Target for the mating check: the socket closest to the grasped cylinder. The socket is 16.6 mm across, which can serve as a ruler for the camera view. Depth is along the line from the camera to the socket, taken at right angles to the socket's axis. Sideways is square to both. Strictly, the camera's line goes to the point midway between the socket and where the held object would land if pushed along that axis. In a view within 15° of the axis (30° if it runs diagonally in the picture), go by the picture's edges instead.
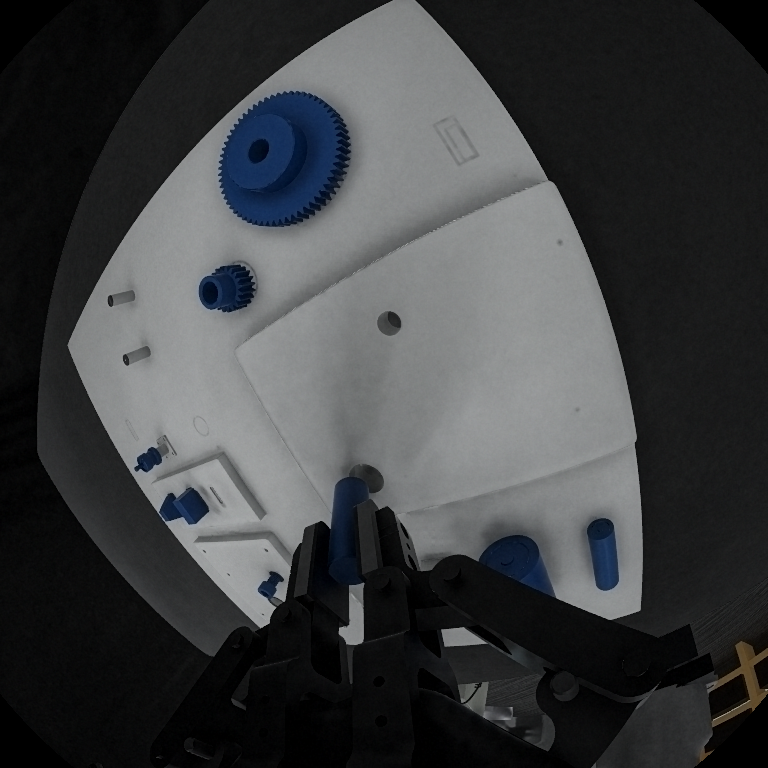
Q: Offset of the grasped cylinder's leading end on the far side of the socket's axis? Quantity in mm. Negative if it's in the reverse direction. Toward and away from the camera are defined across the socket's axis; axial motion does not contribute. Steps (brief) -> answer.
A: Leading end at (351, 490), socket at (366, 479)
Gap along the axis ≈ 5.9 mm
Pushed straight in, it lands at (356, 483)
Its miss has a component of 8.3 px away from the camera
Scale that way ≈ 1.55 px/mm
Offset = 8.3 / 1.55 = 5.4 mm
Answer: 5.4
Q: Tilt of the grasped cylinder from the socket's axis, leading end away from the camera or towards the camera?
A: away
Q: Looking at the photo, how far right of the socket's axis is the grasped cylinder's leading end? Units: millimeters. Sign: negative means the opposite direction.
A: -3.3
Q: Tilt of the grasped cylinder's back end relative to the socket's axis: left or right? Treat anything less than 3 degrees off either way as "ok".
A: right
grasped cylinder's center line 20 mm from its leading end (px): (351, 517)
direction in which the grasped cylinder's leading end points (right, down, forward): [-0.07, -0.30, 0.95]
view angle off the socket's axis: 42 degrees
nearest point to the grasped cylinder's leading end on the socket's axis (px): (362, 486)
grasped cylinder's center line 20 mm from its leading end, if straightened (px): (334, 518)
